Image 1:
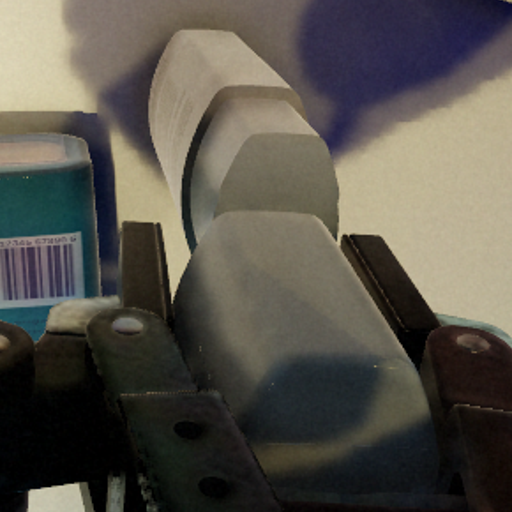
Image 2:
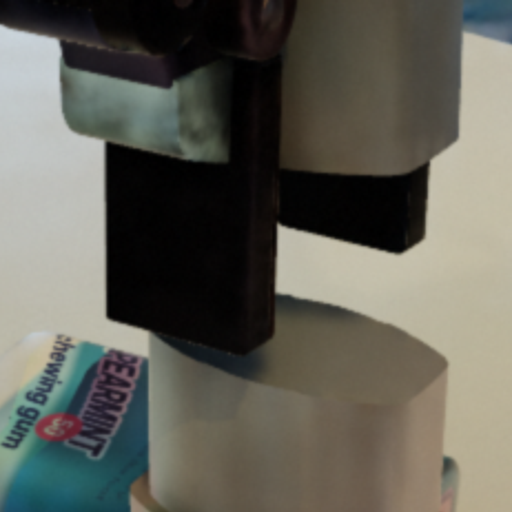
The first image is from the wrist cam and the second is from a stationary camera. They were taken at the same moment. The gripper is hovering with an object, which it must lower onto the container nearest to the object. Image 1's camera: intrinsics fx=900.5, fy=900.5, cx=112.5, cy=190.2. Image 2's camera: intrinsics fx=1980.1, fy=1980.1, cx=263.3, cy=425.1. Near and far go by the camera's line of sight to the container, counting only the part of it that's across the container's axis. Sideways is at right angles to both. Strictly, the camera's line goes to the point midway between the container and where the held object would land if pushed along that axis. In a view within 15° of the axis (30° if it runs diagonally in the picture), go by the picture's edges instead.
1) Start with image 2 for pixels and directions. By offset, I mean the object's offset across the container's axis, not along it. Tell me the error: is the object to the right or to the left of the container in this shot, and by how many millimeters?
To the left, 2.6 millimeters
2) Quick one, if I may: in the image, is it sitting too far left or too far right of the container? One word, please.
left
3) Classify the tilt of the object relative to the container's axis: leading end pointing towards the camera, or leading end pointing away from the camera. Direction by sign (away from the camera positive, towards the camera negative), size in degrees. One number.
-1
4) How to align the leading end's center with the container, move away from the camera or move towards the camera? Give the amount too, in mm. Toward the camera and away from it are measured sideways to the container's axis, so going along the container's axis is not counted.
towards, 11.3 mm
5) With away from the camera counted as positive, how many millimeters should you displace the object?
-11.3 mm
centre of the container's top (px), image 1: (274, 233)
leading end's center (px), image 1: (253, 337)
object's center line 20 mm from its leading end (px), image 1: (279, 408)
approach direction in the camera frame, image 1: [-0.05, -0.34, 0.94]
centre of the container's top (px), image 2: (295, 342)
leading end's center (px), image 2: (280, 124)
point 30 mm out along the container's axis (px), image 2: (301, 127)
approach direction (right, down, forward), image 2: [-0.01, 0.87, 0.50]
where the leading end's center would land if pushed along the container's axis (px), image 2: (277, 303)
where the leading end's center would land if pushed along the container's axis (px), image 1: (226, 270)
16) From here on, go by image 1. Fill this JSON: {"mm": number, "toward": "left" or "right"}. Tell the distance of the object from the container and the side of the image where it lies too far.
{"mm": 11.3, "toward": "left"}
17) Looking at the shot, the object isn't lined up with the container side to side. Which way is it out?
Left
